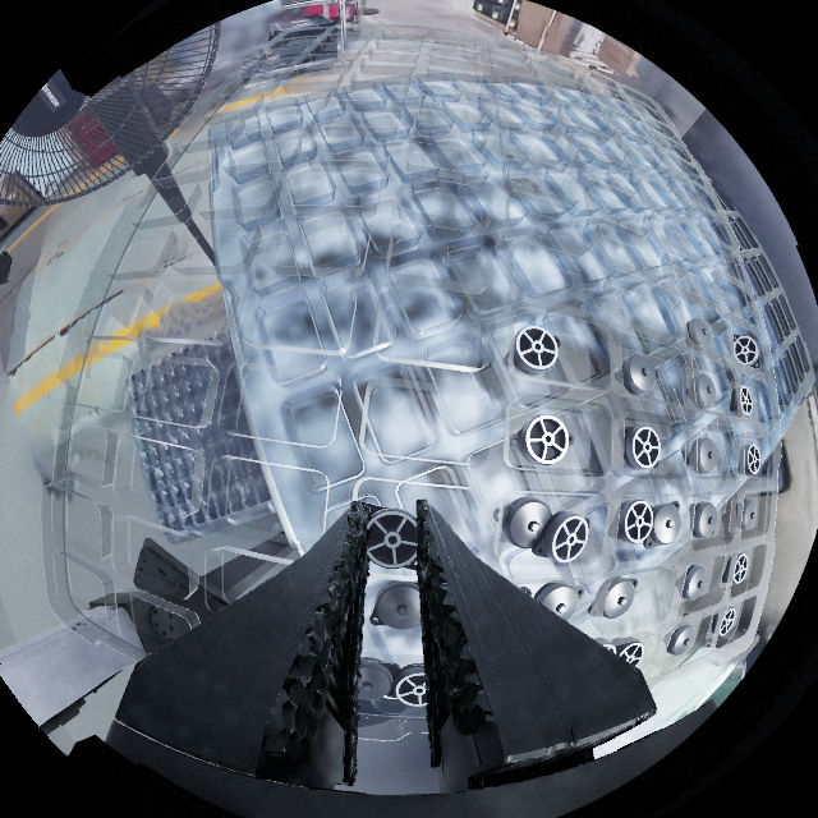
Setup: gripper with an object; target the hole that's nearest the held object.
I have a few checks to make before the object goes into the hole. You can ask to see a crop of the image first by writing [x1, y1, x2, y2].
[260, 370, 530, 640]
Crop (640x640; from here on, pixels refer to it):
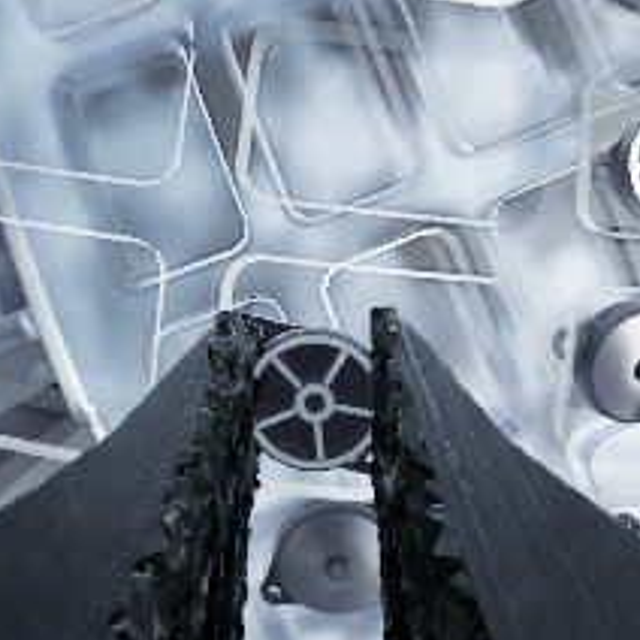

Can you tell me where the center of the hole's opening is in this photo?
(368, 363)

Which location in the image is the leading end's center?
(314, 394)

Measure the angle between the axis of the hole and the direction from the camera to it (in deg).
10

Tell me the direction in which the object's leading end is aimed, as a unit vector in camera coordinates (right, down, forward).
[-0.05, 0.21, 0.98]

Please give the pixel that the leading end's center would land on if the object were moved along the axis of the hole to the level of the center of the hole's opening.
(314, 392)

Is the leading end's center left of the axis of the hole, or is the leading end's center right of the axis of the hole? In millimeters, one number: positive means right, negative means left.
-7.3

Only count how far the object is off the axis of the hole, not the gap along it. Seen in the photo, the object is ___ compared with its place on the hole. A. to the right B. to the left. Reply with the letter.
B

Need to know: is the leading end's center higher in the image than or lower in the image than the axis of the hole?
lower

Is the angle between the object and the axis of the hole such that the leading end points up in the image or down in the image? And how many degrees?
2° down
